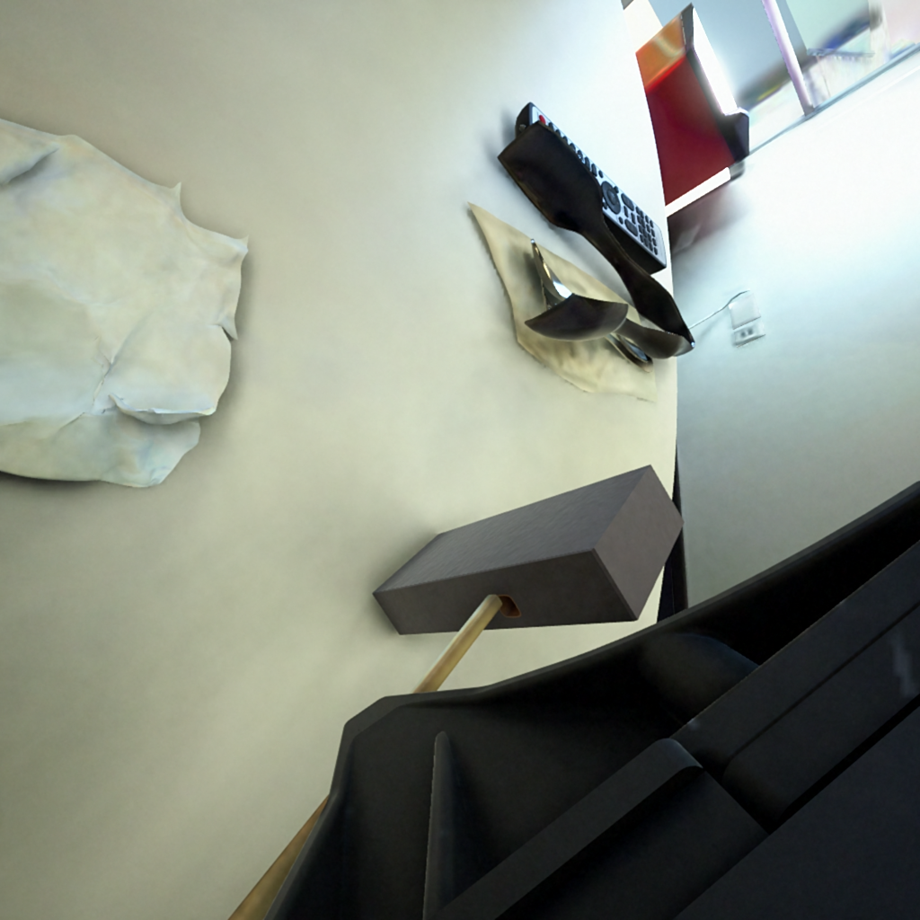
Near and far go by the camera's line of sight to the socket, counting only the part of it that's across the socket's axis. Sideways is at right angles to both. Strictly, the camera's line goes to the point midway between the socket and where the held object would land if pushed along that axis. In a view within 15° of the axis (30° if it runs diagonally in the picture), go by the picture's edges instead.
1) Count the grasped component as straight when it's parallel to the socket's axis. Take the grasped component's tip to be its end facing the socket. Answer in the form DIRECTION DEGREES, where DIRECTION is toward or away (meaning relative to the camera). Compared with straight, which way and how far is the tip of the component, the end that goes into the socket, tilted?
toward 3

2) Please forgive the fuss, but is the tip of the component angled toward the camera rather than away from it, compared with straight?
Yes

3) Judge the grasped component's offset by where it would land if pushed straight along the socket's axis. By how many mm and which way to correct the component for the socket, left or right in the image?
3.8 mm right
